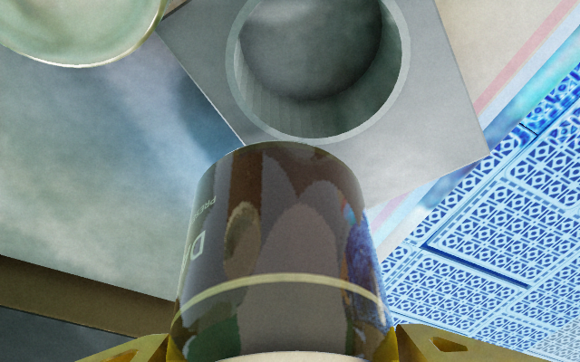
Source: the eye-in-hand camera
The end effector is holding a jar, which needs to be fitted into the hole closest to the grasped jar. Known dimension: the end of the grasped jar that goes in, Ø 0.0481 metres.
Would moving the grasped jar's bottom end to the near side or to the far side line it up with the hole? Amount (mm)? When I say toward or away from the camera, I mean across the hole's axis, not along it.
28 mm to the near side
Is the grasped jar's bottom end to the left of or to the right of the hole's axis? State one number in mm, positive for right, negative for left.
-16
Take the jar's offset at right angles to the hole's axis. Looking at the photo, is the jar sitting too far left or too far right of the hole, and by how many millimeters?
Too far left, 16 mm
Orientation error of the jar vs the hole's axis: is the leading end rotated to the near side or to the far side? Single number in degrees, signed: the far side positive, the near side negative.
-6
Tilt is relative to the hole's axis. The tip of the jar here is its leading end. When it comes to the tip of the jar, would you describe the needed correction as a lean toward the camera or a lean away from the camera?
Away
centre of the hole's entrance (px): [318, 67]
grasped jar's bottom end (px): [278, 198]
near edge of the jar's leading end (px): [268, 137]
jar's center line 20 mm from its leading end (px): [280, 253]
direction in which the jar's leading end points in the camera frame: [-0.04, -0.68, 0.73]
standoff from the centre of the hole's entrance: 27 mm
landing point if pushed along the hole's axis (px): [277, 148]
